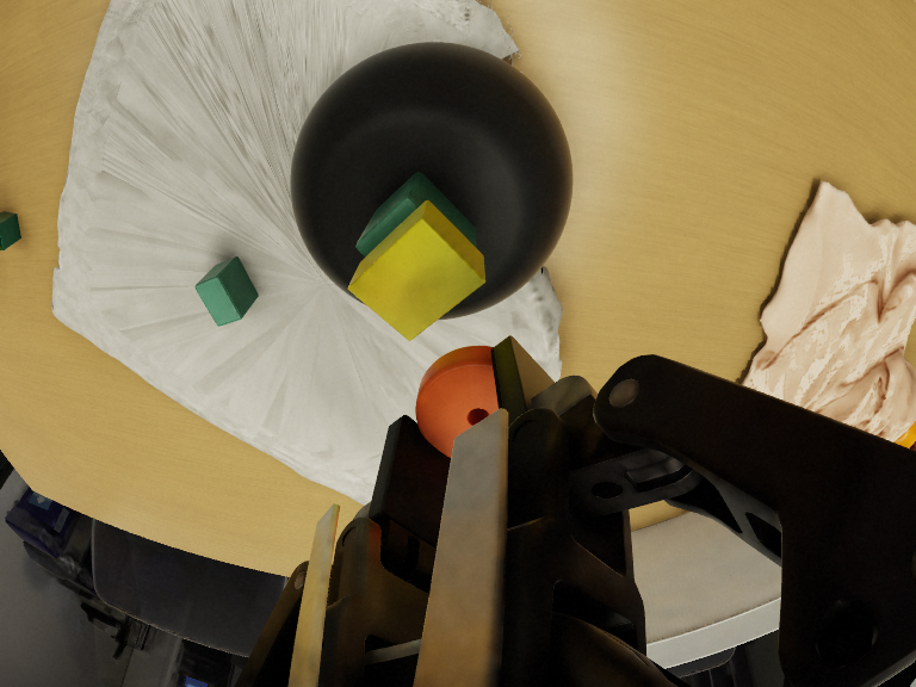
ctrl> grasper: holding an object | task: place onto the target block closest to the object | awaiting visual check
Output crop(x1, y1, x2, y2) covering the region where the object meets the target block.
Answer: crop(250, 200, 670, 620)
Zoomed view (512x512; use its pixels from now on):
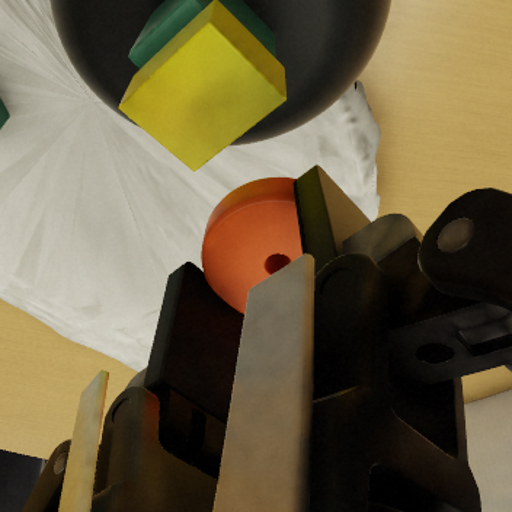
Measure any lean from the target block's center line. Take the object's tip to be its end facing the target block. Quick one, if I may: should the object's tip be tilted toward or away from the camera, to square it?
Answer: Toward
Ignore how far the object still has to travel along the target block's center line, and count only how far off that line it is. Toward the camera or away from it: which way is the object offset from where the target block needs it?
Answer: Away
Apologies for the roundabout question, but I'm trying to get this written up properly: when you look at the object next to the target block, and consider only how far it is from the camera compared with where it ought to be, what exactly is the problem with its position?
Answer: It's too far from the camera
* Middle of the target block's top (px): [200, 103]
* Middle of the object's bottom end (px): [277, 239]
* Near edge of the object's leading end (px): [285, 174]
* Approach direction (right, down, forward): [0.02, -0.59, 0.80]
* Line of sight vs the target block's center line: 29.4°
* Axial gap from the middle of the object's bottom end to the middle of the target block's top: 26.0 mm
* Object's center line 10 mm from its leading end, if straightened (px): [278, 268]
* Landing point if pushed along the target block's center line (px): [276, 176]
